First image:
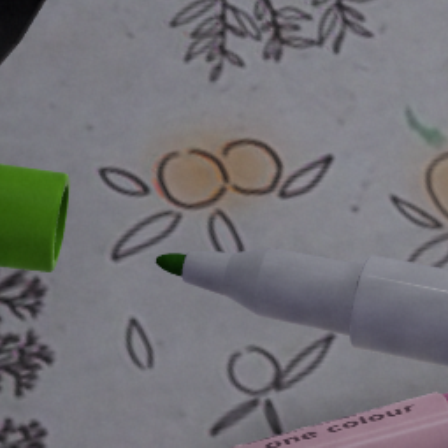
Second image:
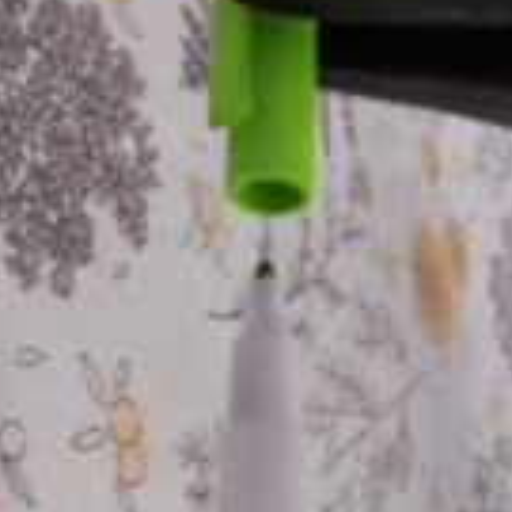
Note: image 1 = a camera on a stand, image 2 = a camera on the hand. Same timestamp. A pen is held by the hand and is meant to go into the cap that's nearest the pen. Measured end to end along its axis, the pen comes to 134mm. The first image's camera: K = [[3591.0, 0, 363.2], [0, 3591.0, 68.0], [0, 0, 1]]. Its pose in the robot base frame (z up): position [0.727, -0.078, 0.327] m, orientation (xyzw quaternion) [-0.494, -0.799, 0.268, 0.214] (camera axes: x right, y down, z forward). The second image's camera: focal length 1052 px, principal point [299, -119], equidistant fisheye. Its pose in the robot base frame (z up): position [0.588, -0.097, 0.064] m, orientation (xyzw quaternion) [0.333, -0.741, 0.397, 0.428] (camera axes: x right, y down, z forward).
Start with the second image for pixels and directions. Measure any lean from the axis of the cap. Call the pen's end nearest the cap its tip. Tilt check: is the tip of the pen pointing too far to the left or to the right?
left
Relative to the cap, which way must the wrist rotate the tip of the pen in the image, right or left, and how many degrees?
Right, 2 degrees
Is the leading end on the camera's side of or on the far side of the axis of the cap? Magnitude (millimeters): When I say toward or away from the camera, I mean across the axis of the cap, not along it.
5.9 mm to the camera's side
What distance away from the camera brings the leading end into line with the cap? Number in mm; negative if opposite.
5.9
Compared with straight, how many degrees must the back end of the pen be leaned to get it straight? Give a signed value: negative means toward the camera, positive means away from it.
+12°
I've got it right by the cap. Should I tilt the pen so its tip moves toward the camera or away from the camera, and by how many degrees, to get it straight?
Tip toward the camera, 12°
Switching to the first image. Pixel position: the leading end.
[155, 259]
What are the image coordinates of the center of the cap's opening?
[60, 223]
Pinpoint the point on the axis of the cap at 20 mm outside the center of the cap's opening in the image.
[238, 246]
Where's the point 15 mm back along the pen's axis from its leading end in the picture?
[286, 286]
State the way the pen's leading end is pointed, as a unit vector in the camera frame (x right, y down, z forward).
[-0.96, -0.18, 0.22]
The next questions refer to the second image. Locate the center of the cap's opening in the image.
[269, 195]
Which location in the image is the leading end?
[265, 259]
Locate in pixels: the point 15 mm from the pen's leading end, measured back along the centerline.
[265, 372]
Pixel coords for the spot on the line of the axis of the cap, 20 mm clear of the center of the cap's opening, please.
[264, 348]
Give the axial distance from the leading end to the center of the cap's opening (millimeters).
11.4
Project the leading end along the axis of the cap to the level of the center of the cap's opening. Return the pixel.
[268, 172]
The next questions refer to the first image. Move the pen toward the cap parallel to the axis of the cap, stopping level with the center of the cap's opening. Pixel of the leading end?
[52, 246]
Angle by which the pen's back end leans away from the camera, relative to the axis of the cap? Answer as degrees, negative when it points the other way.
-12
